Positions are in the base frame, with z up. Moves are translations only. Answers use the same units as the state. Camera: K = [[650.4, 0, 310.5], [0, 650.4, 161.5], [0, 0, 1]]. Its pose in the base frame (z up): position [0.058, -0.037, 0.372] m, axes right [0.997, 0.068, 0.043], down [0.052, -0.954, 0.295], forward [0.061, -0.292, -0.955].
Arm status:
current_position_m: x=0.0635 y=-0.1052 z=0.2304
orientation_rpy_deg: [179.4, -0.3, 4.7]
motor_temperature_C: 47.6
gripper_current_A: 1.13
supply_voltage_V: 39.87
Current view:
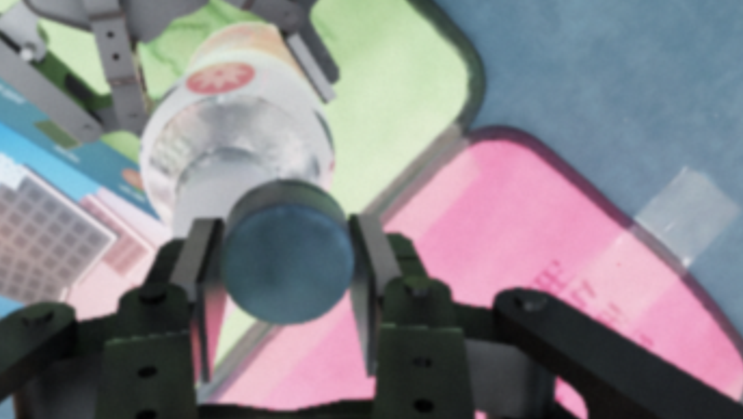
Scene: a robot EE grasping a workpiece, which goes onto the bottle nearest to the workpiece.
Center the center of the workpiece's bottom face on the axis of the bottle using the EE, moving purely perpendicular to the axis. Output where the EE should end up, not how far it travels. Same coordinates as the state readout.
x=0.0474 y=-0.1055 z=0.2304
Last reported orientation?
[179.4, -0.3, 4.7]
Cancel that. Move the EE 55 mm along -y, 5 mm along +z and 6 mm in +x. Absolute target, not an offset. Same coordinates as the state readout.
x=0.0695 y=-0.1602 z=0.2354
